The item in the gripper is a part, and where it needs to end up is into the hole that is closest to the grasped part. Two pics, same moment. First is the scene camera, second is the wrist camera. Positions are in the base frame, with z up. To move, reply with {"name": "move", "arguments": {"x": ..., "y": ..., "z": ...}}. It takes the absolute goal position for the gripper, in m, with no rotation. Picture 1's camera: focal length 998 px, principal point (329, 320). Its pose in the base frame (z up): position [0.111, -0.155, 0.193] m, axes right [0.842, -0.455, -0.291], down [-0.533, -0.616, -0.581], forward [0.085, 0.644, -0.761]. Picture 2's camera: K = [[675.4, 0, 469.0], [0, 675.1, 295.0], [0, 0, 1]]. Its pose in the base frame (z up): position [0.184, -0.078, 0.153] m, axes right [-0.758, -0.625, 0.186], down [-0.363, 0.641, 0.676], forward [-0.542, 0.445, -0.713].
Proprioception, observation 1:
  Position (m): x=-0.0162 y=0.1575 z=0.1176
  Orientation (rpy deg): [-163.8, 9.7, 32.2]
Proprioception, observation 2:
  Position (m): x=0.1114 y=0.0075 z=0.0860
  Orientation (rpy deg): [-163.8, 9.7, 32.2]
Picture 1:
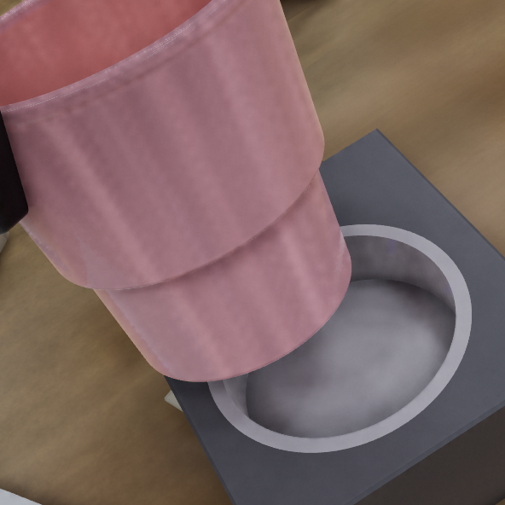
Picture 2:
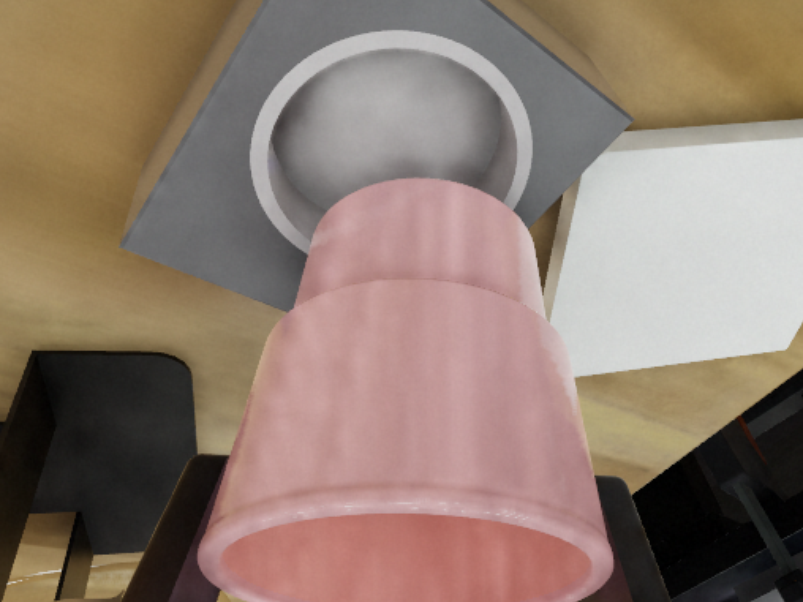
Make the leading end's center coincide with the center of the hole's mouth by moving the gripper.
{"name": "move", "arguments": {"x": 0.1239, "y": -0.0021, "z": 0.0750}}
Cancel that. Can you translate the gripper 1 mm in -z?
{"name": "move", "arguments": {"x": 0.1114, "y": 0.0075, "z": 0.0850}}
